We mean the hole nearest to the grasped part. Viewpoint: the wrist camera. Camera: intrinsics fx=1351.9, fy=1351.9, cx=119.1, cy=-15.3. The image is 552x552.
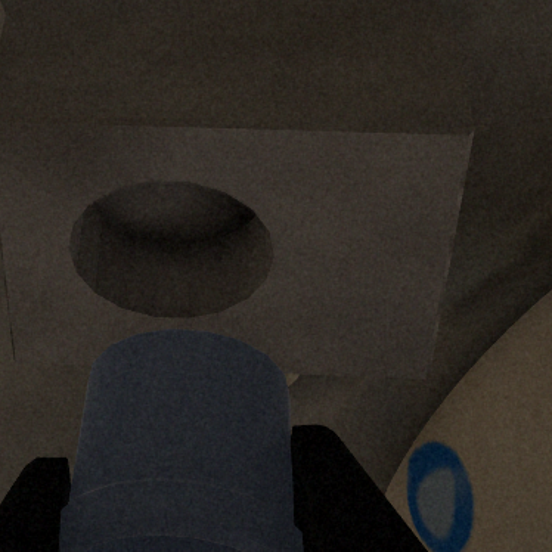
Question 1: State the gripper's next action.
Swing the grasped part's tail end 5° to the near side, pivoting on its leading end. Shift the grasped part 2 mm left and 9 mm to the far side. Then slide it straight in.
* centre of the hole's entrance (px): (170, 252)
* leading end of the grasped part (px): (188, 382)
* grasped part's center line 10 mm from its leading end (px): (181, 496)
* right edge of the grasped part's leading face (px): (290, 390)
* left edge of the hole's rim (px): (68, 246)
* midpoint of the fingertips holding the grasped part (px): (180, 498)
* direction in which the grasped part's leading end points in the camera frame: [0.09, -0.68, 0.73]
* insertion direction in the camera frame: [0.07, -0.61, 0.79]
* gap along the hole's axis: 22 mm
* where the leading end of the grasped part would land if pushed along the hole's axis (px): (195, 190)
